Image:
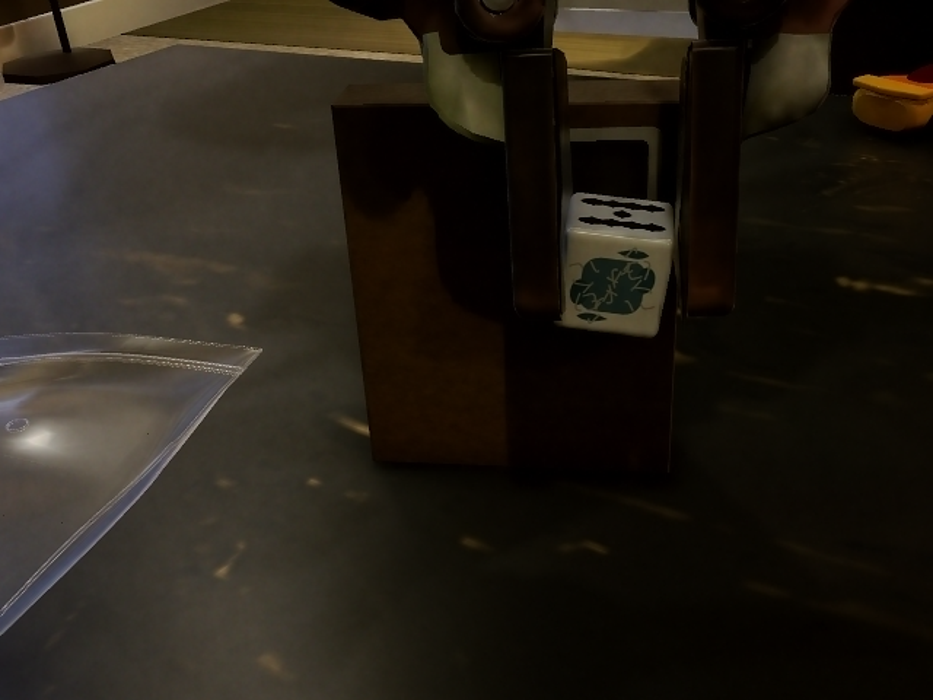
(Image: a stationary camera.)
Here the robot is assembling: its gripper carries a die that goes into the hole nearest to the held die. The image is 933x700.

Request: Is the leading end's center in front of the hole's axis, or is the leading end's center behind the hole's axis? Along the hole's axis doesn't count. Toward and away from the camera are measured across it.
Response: behind

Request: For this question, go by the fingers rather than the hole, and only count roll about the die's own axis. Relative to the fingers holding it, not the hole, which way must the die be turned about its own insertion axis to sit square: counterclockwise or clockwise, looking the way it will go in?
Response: Counterclockwise

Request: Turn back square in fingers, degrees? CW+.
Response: -10°

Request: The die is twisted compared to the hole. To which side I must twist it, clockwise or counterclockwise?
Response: Counterclockwise

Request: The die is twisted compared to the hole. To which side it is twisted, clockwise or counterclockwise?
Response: Clockwise

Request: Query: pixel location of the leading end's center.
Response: [614, 243]

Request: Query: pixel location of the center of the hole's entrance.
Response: [592, 194]

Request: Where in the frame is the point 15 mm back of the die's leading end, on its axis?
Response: [613, 284]

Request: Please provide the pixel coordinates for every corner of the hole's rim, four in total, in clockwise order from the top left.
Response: [536, 140], [649, 139], [646, 247], [538, 246]

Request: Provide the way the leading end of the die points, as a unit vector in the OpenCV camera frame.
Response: [0.14, -0.48, 0.86]

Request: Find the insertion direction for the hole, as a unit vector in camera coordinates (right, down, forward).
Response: [0.14, -0.49, 0.86]

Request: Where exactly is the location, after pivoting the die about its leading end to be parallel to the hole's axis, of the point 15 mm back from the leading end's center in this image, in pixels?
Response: [612, 285]

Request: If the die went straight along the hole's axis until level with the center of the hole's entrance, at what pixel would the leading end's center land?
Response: [615, 219]
